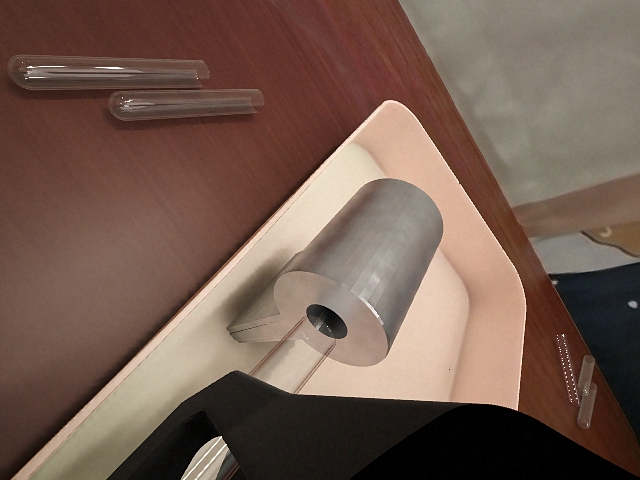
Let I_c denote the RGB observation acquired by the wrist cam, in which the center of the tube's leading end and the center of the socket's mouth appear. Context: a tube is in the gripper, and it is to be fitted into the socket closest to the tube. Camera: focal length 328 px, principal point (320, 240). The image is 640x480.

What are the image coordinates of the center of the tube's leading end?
(318, 332)
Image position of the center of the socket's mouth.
(326, 321)
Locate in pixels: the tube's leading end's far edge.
(311, 341)
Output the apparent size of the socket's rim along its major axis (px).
48
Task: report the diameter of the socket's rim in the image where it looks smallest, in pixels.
25
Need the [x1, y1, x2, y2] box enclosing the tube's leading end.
[301, 314, 336, 349]
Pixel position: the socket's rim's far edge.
(319, 331)
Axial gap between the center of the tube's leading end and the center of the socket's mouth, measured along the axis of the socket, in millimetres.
3 mm
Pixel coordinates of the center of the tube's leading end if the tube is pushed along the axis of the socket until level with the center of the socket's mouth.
(323, 325)
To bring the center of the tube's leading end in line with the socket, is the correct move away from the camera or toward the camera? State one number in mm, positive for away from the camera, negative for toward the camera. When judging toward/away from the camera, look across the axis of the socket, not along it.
-2
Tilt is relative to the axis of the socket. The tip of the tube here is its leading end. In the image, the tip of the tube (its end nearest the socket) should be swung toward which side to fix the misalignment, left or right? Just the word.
left
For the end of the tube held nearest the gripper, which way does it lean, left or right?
left
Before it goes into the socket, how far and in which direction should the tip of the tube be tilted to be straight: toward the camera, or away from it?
5° toward the camera
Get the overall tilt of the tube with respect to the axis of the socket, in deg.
8
